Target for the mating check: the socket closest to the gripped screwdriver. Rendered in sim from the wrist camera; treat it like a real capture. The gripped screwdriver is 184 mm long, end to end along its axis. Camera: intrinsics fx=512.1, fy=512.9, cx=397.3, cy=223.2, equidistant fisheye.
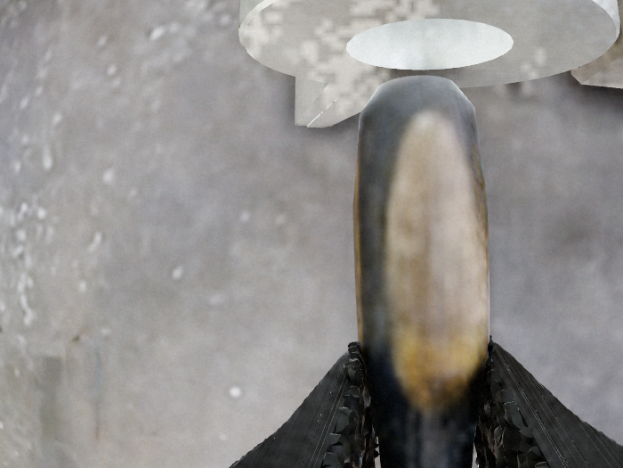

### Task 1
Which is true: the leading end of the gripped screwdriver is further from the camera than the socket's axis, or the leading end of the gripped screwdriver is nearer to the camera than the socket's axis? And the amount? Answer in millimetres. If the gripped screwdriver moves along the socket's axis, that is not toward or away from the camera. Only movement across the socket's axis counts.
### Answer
15.3 mm further

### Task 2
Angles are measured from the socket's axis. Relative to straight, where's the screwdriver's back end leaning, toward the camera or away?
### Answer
It's leaning toward the camera.

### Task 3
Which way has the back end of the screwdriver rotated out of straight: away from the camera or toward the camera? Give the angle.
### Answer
Toward the camera, 6°

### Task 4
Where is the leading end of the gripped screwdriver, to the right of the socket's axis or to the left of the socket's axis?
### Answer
Left

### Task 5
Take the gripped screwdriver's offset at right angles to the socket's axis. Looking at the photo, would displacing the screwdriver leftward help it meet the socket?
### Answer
No

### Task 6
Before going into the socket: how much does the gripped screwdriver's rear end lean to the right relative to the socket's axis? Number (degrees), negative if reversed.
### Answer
1

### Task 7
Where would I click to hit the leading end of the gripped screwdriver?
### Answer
[416, 83]

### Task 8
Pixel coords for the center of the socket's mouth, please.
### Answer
[429, 48]

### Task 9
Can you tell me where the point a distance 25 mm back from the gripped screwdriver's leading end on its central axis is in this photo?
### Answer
[420, 218]

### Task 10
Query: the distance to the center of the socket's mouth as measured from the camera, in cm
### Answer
8.2 cm

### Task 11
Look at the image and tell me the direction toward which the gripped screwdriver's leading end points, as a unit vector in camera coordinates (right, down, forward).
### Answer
[-0.02, -1.00, 0.07]

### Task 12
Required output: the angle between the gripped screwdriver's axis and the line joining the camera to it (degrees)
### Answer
70

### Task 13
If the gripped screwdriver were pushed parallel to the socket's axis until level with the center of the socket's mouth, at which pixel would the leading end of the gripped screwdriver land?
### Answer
[416, 73]

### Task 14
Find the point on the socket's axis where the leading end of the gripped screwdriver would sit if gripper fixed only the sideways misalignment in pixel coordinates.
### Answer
[430, 60]

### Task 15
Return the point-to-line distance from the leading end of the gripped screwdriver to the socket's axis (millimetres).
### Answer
15.5
